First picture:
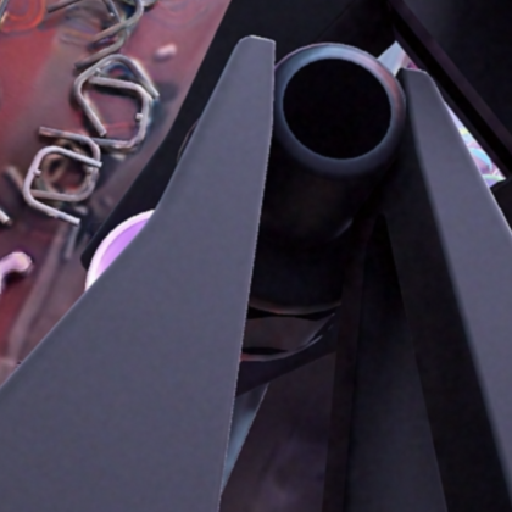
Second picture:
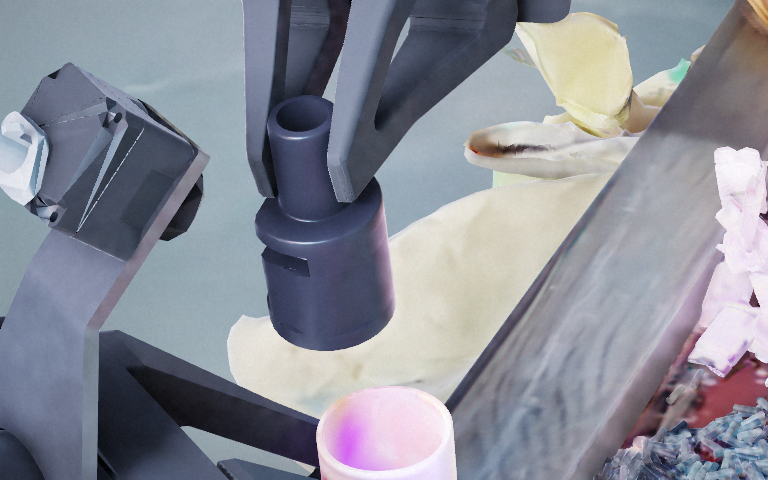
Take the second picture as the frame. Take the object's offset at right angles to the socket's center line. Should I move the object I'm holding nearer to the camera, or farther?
I should move it nearer.
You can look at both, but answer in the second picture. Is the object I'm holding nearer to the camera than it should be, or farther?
It's farther than it should be.
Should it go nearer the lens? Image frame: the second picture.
Yes
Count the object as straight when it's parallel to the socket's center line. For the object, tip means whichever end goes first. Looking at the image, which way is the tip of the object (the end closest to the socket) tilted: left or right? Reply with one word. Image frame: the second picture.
right
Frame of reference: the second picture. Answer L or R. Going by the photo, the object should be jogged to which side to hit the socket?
R
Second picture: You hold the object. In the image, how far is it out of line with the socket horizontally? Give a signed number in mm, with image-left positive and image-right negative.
+8 mm
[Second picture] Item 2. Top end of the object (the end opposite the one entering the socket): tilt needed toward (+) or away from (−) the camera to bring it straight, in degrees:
-6.2°
